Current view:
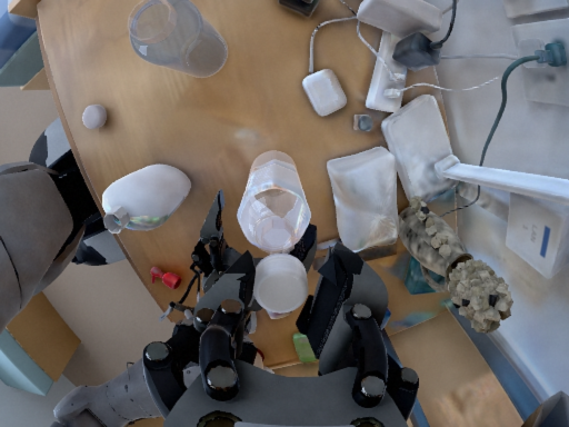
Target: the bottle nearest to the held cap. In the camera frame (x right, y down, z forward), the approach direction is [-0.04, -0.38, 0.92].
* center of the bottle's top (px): (278, 242)
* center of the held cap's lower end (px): (280, 276)
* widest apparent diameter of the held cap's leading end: 52 px
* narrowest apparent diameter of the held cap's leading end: 44 px
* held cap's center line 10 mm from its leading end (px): (280, 285)
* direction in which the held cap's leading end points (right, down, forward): [-0.03, -0.30, 0.95]
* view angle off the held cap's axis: 31 degrees
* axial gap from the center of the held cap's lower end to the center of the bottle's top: 35.3 mm
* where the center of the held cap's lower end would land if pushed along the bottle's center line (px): (278, 246)
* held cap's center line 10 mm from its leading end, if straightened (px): (280, 286)
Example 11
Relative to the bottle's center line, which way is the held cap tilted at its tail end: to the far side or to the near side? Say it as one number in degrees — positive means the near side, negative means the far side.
+5
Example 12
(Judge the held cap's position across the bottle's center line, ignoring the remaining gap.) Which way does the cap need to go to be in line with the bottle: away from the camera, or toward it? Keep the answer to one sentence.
It needs to go toward the camera.
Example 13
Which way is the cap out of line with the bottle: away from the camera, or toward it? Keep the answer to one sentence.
It is out of line away from the camera.
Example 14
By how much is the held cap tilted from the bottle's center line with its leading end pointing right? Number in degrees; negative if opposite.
+1
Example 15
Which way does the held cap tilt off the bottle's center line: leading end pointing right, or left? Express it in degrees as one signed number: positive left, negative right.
-1
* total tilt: 5 degrees
